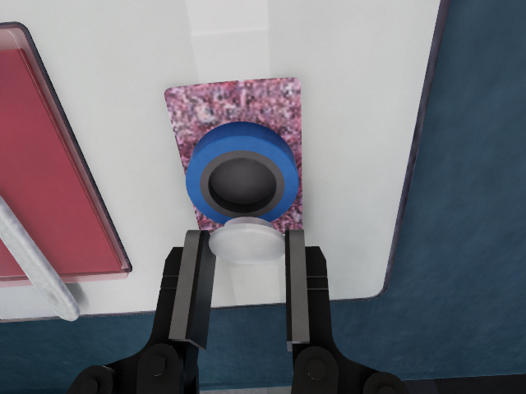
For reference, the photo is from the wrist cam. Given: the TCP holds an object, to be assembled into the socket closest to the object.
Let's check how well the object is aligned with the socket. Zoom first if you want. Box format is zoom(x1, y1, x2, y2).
zoom(140, 90, 330, 280)
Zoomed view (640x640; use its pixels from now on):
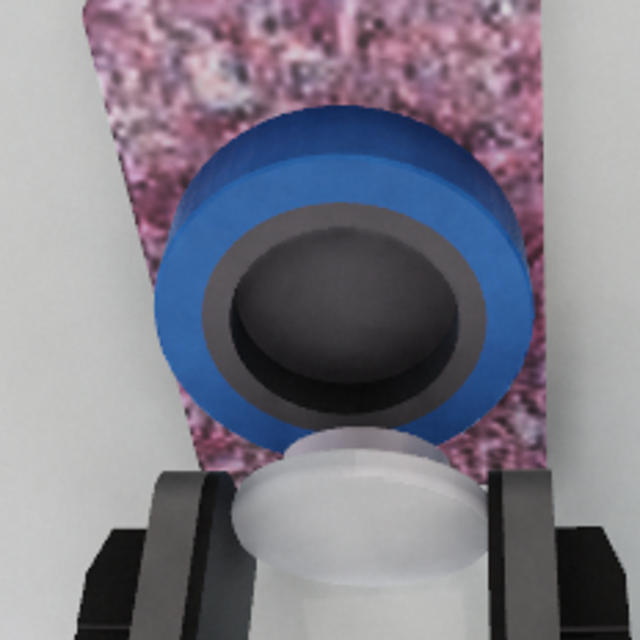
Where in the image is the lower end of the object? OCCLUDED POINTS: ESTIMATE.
(366, 468)
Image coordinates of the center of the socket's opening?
(344, 326)
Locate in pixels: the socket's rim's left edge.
(229, 322)
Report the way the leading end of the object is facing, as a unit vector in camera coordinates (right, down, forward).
[0.02, -0.84, 0.54]
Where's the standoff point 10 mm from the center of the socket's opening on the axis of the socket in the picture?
(342, 374)
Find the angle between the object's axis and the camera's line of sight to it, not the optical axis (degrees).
63
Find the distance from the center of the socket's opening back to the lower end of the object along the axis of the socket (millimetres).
27.5
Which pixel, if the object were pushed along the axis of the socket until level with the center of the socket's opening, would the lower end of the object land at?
(369, 325)
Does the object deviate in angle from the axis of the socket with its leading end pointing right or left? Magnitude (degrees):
1 degree right
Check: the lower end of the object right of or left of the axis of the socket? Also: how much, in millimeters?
3.2 mm right
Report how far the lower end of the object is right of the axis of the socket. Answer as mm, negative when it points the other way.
3.2
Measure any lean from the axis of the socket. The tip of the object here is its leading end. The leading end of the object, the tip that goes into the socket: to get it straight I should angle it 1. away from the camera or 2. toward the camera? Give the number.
1
